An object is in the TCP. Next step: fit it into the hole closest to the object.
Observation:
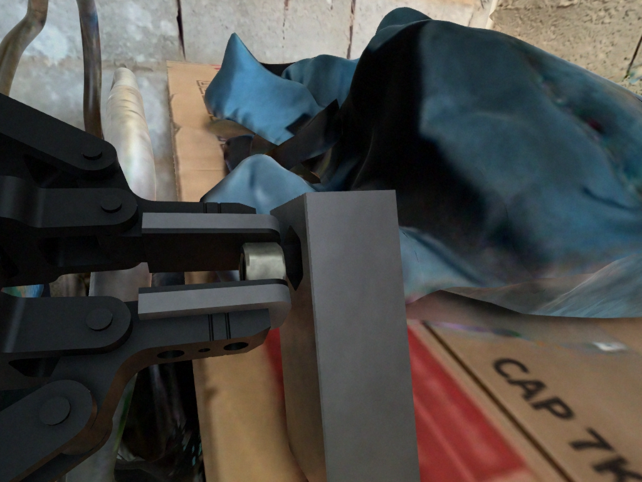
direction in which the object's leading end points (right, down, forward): [0.94, -0.02, 0.34]
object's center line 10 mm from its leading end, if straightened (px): (246, 273)
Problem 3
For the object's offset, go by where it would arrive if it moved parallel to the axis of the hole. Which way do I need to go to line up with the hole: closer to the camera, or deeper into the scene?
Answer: Closer to the camera.
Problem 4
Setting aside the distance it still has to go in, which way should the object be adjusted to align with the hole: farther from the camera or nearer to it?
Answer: Nearer
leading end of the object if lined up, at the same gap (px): (282, 259)
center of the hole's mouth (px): (292, 258)
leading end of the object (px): (279, 269)
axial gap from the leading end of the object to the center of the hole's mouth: 3.1 mm
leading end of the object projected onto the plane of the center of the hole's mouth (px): (289, 268)
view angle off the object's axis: 76.3°
